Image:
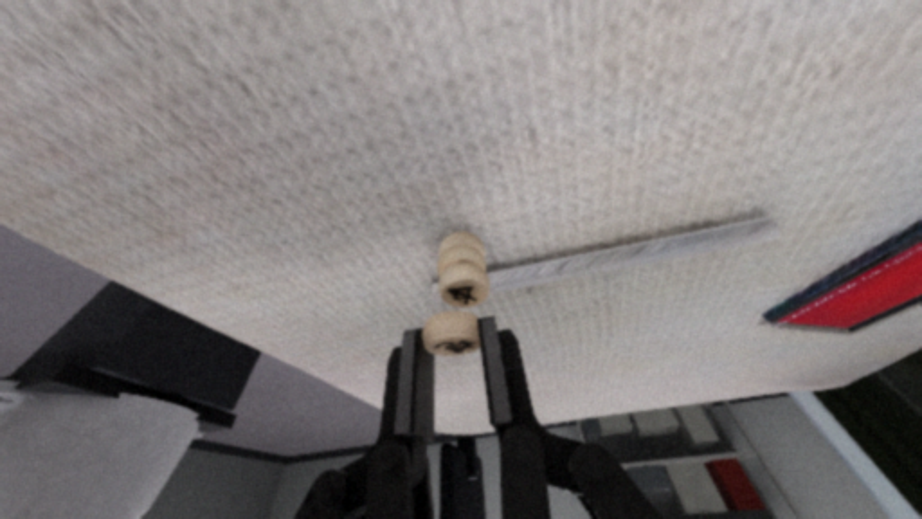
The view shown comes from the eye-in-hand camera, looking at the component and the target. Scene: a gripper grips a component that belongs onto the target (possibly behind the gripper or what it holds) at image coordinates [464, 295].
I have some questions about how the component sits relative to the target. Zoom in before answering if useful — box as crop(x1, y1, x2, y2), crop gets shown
crop(350, 230, 540, 420)
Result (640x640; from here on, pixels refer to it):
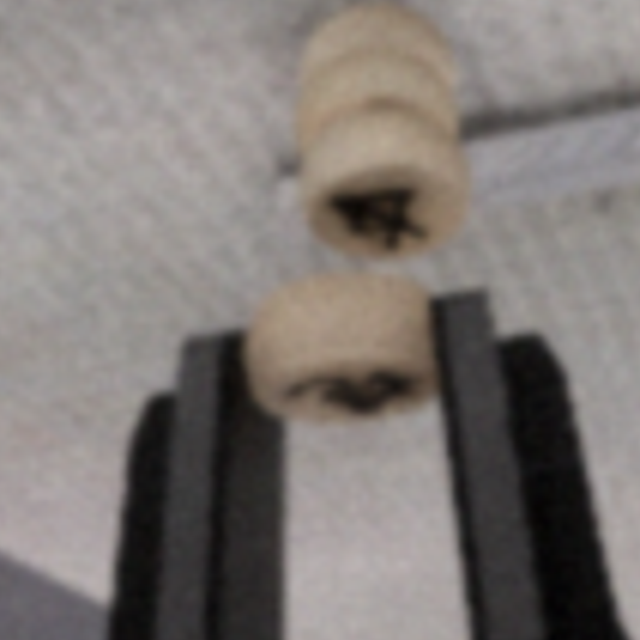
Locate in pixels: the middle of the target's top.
(386, 217)
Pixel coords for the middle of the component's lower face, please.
(345, 308)
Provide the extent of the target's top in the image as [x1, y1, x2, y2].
[304, 164, 469, 264]
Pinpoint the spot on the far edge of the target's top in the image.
(387, 264)
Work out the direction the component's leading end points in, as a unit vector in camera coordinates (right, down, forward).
[-0.07, -0.80, 0.59]
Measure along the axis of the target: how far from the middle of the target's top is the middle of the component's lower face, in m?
0.0163 m
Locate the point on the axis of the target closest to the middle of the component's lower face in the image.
(393, 320)
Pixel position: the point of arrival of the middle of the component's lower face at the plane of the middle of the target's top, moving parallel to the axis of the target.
(343, 204)
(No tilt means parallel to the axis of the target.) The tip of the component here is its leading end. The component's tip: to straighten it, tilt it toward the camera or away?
Away, by 7°.
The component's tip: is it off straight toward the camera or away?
Toward, by 7°.
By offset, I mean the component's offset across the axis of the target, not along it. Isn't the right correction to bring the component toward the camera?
No
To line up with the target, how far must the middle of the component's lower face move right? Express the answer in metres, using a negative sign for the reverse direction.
0.0060
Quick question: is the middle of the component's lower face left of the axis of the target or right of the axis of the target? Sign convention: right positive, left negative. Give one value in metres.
-0.0060
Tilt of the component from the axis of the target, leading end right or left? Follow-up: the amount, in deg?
2 degrees left
